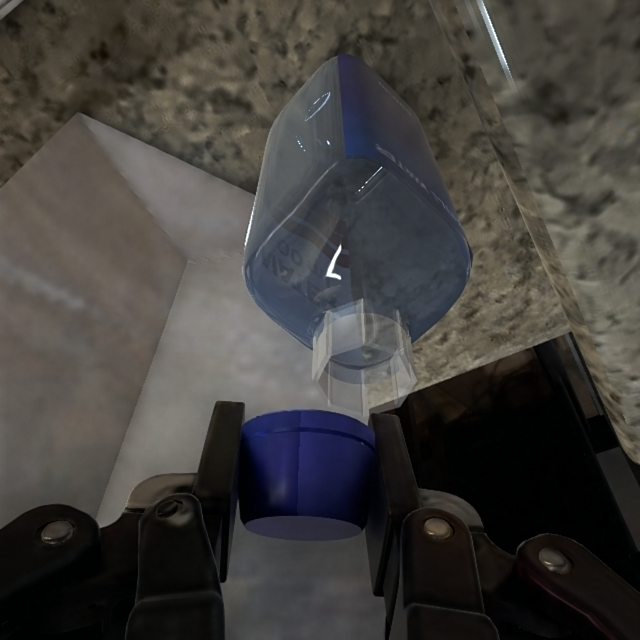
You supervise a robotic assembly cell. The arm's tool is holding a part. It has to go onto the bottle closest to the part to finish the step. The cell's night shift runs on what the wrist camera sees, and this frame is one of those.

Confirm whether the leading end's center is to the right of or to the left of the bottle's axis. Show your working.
Leading end at (307, 433), bottle at (364, 381)
Gap along the axis ≈ 14.5 mm
Pushed straight on, it lands at (309, 389)
Its miss has a component of 55.2 px to the left
Scale that way ≈ 3.98 px/mm
Offset = 55.2 / 3.98 = 13.9 mm
Final answer: left

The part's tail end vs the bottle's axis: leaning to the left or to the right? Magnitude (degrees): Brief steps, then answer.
Leading end at (307, 433)
20 mm back along its center line: (303, 522)
If it were straight, that would be at (304, 508)
The difference has a component of 2.2 px to the left
At about 4.75 px/mm, that's 2.2 / 4.75 = 0.5 mm
Its tail end leans asin(0.5 / 20) = 1° that way, so its leading end points to the right
Final answer: 1° left

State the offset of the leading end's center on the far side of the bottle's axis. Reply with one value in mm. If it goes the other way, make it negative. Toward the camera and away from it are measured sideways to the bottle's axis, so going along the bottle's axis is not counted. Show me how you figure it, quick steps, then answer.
Leading end at (307, 433), bottle at (364, 381)
Gap along the axis ≈ 14.5 mm
Pushed straight on, it lands at (309, 389)
Its miss has a component of 7.8 px further from the camera
Scale that way ≈ 2.86 px/mm
Offset = 7.8 / 2.86 = 2.7 mm
Final answer: +2.7

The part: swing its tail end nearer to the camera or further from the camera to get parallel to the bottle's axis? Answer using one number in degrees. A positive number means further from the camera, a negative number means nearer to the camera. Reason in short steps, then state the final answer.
If it were straight, the part would be seen about 49° from end-on
It's seen about 70° from end-on
Its tail end leans 70 - 49 = 21° further from the camera, so its leading end points nearer to the camera
Final answer: -21
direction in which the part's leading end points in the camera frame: [0.03, -0.85, 0.52]
